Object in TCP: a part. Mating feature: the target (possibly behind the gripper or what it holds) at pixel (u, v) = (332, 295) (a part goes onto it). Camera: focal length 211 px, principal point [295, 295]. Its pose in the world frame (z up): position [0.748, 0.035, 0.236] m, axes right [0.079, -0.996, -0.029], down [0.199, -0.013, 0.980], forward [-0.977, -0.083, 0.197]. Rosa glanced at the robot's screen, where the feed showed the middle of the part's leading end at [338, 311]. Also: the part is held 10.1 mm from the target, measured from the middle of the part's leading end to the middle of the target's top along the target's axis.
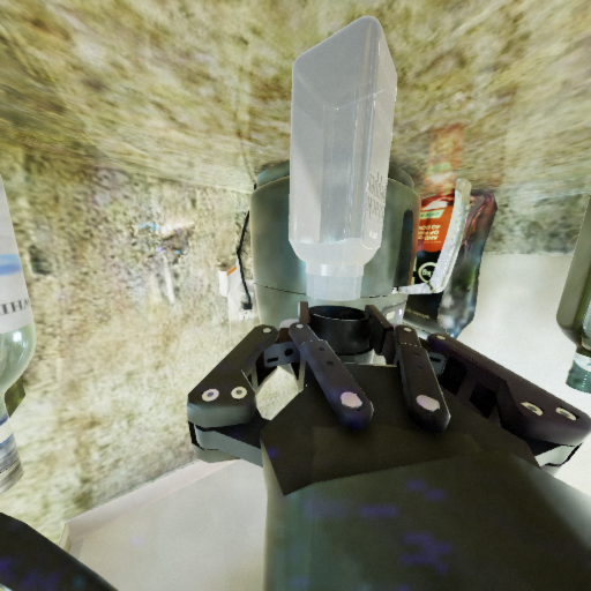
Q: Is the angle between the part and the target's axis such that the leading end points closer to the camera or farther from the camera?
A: Farther
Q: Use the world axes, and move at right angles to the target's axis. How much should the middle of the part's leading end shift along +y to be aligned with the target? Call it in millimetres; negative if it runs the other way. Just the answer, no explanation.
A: 2.6
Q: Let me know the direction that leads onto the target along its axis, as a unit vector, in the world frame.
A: [0.00, 0.00, -1.00]
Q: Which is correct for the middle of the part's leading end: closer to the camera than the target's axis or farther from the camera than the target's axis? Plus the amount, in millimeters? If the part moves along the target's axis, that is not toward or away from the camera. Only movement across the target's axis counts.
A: Can't tell exactly from this view: somewhere between 12.0 mm closer and 8.0 mm farther. A closer look or another angle would help.
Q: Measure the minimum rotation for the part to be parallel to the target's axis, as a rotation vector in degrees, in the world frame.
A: [1, -3, 0]
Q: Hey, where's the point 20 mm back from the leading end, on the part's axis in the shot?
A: [336, 337]
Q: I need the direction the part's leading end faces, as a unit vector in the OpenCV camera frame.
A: [0.04, -0.99, -0.15]
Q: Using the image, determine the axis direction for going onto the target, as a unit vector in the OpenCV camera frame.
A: [0.03, -0.98, -0.20]
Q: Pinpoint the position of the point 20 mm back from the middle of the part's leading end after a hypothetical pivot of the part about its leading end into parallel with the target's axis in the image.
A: [336, 336]
